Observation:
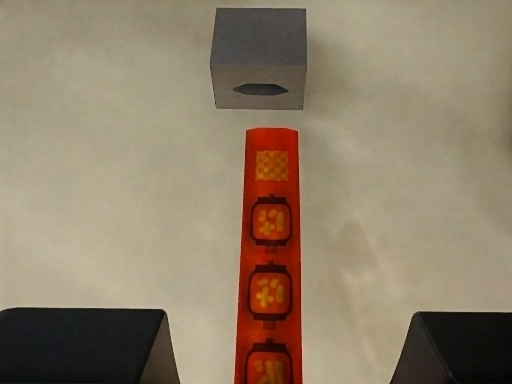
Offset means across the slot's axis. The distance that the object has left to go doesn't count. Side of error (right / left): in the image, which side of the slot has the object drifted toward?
Right
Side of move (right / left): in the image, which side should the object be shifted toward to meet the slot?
Left
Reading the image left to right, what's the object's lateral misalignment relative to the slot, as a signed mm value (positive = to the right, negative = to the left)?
+5.5 mm
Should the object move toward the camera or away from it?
toward
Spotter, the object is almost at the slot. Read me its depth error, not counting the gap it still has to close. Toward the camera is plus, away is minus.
-7.2 mm
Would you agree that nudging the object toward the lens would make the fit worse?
No
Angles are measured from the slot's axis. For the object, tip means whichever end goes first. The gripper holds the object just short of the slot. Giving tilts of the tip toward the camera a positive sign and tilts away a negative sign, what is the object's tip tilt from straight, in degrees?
+2.9°
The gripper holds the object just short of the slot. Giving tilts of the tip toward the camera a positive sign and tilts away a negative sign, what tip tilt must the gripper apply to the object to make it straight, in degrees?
-2.9°
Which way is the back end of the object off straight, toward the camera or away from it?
Away from the camera, by 2.9°.
